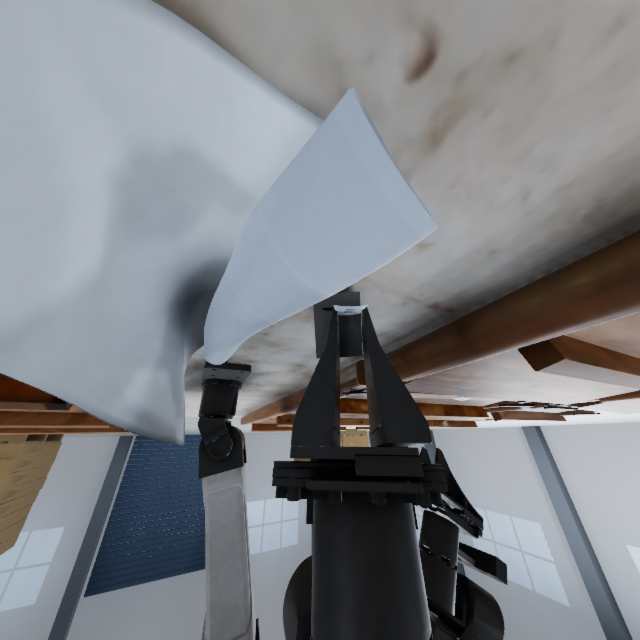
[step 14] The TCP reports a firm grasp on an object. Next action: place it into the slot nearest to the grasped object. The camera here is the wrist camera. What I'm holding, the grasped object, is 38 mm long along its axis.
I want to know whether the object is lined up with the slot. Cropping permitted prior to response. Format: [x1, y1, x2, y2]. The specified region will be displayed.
[300, 260, 410, 370]
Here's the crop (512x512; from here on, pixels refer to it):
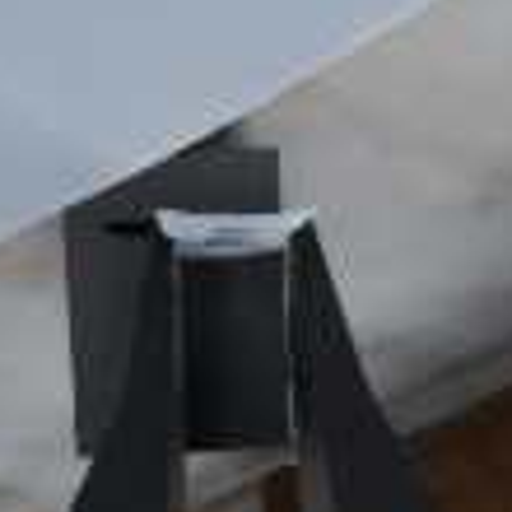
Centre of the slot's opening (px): (163, 228)
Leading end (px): (227, 253)
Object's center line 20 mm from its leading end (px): (234, 235)
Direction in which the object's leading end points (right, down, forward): [0.08, 0.10, 0.99]
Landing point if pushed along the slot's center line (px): (227, 253)
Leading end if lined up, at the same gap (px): (164, 228)

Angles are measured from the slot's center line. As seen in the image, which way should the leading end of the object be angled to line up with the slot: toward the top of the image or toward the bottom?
top

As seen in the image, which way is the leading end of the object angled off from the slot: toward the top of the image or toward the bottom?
bottom

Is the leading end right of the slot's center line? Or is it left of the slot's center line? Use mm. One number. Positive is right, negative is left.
10

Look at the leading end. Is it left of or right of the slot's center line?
Right

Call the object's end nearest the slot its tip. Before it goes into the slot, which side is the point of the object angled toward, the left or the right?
It's angled toward the right.

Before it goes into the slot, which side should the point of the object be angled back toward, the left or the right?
It should be angled back toward the left.

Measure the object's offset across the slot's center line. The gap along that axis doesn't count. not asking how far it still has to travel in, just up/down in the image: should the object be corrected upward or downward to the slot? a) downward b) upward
b
